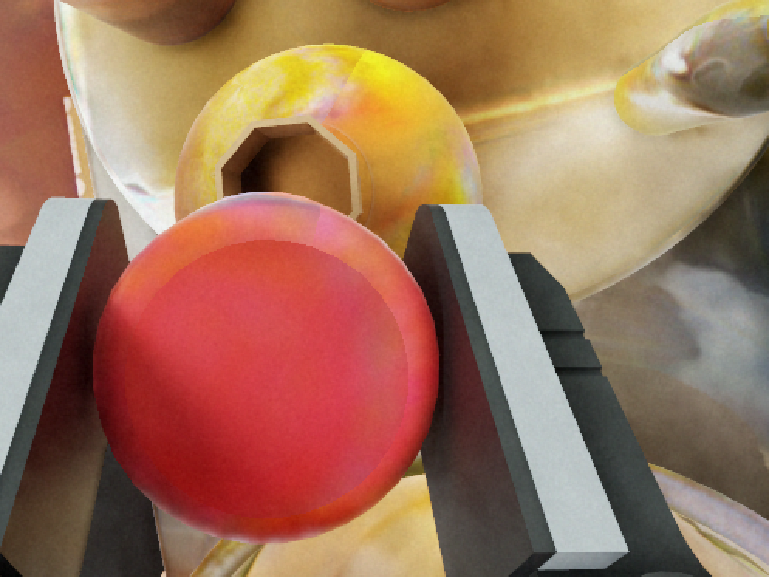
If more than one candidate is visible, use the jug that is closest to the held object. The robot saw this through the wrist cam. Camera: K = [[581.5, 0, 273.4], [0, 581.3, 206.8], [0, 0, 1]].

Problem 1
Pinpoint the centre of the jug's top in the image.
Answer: (285, 189)
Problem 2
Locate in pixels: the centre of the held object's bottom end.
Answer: (265, 323)
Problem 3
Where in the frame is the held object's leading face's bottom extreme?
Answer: (265, 451)
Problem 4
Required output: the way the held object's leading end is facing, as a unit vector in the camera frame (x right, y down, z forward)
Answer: [-0.03, -0.06, 1.00]
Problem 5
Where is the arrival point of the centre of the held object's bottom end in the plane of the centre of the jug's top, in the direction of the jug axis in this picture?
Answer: (302, 290)
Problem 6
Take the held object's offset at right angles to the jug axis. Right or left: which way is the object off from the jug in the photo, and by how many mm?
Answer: Right, 3 mm
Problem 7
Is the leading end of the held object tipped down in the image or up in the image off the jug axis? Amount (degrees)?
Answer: Up, 4°
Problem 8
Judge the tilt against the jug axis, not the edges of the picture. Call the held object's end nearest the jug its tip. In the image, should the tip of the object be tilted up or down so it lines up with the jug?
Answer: down
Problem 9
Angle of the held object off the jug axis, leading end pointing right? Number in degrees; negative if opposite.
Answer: -12
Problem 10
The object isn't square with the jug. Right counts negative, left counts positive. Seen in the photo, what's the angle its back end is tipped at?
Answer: -12°
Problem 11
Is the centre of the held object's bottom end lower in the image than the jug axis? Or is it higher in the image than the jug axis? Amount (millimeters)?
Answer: Lower, 20 mm
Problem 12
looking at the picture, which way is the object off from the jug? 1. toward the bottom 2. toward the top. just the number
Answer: 1
